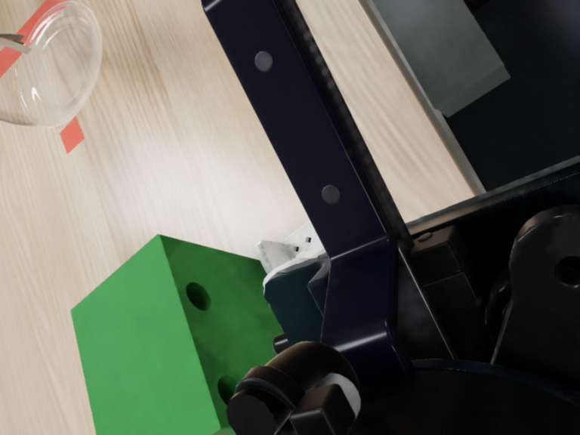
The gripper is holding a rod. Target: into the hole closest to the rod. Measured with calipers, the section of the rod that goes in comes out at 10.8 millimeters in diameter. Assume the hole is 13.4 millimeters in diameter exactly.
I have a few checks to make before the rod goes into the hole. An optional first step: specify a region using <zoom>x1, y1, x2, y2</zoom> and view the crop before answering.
<zoom>180, 315, 300, 435</zoom>
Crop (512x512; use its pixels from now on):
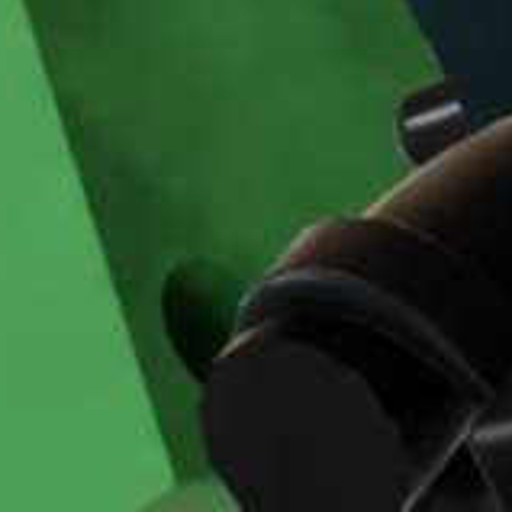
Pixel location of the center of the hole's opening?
(219, 329)
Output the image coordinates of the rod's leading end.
(407, 137)
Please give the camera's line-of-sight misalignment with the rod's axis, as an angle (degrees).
59°
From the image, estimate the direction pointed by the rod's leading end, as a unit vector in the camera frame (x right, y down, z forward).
[-0.83, 0.37, 0.43]
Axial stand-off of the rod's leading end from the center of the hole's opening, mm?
27.1 mm
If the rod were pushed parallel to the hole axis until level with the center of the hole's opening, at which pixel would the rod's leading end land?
(180, 291)
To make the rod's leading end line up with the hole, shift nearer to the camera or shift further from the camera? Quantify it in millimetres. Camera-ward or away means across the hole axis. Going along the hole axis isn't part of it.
further, 1.9 mm
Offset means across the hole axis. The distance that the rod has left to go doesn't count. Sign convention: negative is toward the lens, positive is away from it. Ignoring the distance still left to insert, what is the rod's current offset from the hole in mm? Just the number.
-1.9
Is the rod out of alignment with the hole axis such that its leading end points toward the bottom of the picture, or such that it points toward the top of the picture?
up
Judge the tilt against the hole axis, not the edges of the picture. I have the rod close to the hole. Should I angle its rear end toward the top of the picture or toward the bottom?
Top
